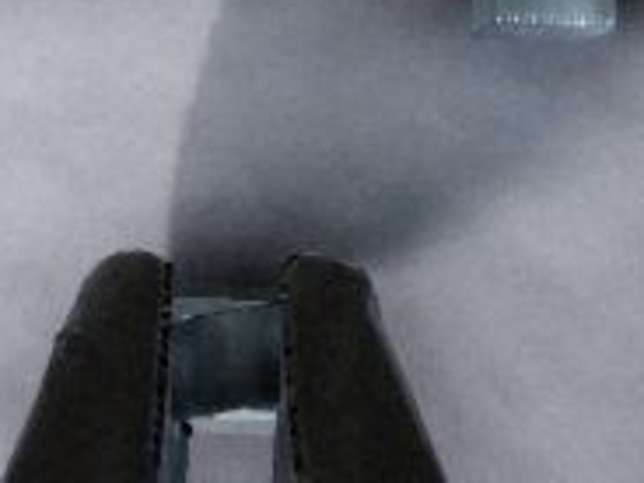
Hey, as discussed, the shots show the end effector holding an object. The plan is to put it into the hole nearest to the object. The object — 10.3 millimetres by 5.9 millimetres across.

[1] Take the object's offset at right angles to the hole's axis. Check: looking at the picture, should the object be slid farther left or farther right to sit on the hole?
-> Farther left
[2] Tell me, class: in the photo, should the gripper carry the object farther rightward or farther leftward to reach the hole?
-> It should carry it farther leftward.
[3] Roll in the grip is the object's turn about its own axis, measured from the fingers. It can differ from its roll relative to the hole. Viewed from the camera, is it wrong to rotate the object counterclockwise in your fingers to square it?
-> Yes
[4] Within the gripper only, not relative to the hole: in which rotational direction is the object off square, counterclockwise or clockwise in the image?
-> Counterclockwise
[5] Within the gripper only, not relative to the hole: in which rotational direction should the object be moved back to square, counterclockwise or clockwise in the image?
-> Clockwise
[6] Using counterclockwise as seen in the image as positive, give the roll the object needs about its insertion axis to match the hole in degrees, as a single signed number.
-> -11
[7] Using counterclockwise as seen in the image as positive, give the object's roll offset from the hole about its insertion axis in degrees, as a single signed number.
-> 11
